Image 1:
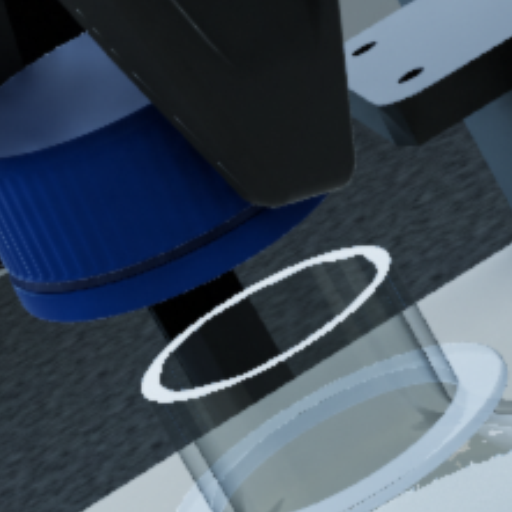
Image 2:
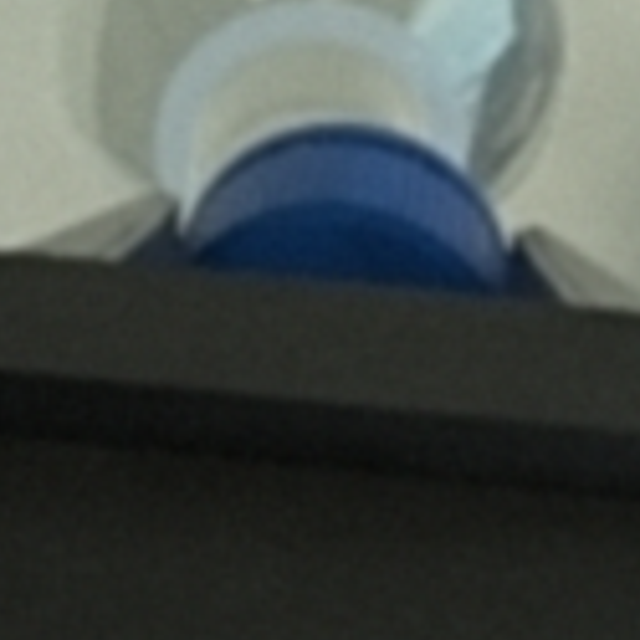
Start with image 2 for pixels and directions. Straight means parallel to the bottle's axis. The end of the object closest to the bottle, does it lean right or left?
It leans right.
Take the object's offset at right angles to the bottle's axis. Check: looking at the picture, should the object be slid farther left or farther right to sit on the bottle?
Farther left
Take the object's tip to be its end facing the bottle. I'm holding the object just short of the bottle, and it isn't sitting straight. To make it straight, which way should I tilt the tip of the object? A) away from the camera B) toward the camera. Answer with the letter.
B
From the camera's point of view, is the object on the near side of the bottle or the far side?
The far side.
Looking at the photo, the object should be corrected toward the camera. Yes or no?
Yes
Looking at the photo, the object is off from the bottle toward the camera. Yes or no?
No
